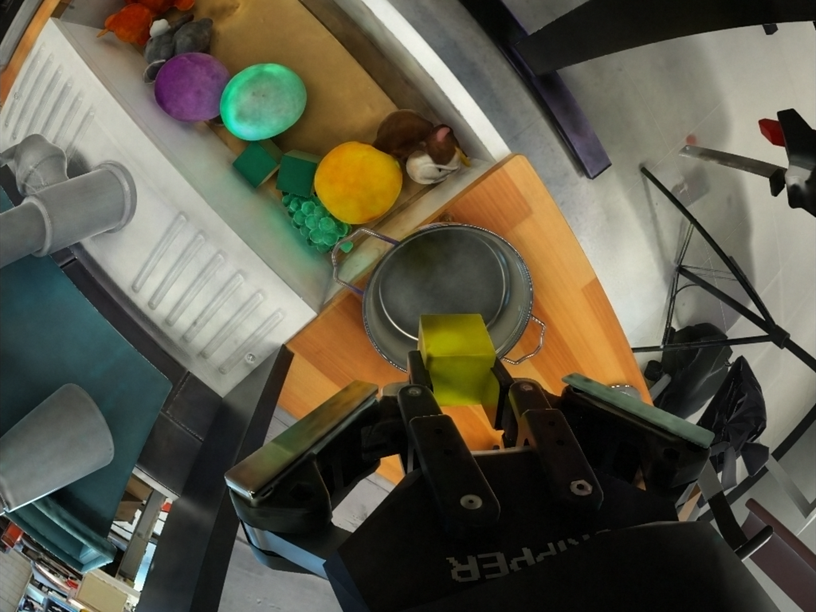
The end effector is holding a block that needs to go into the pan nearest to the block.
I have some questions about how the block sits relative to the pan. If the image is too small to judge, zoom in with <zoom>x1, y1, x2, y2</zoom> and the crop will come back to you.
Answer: <zoom>210, 60, 610, 460</zoom>
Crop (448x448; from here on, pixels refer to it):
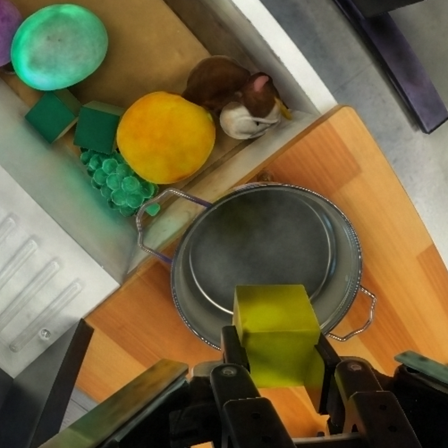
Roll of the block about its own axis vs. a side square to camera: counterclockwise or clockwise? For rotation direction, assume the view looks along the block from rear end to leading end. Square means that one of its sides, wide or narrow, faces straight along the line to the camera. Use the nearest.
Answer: Clockwise
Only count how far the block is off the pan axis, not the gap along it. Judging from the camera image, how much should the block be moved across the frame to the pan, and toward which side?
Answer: 7.0 mm toward the right
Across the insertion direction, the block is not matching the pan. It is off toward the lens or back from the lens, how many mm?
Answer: Toward the lens, 4.5 mm.
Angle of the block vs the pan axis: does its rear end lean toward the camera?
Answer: No
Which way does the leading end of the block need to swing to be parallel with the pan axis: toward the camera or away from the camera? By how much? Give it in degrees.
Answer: 6.9° away
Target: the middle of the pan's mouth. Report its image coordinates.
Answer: (270, 280)
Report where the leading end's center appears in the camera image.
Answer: (265, 313)
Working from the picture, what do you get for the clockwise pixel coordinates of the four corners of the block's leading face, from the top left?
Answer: (235, 284), (303, 283), (292, 339), (230, 340)
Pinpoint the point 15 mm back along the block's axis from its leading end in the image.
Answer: (271, 337)
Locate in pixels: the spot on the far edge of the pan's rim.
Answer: (293, 350)
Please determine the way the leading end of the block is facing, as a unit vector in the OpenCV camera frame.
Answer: [-0.07, -0.55, 0.83]
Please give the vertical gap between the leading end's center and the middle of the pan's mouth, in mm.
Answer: 33.8
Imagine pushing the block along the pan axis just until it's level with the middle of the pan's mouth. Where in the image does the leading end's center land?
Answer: (254, 277)
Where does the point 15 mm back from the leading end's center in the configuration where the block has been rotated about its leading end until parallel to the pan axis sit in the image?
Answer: (272, 333)
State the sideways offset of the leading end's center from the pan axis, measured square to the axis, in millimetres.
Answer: 8.3
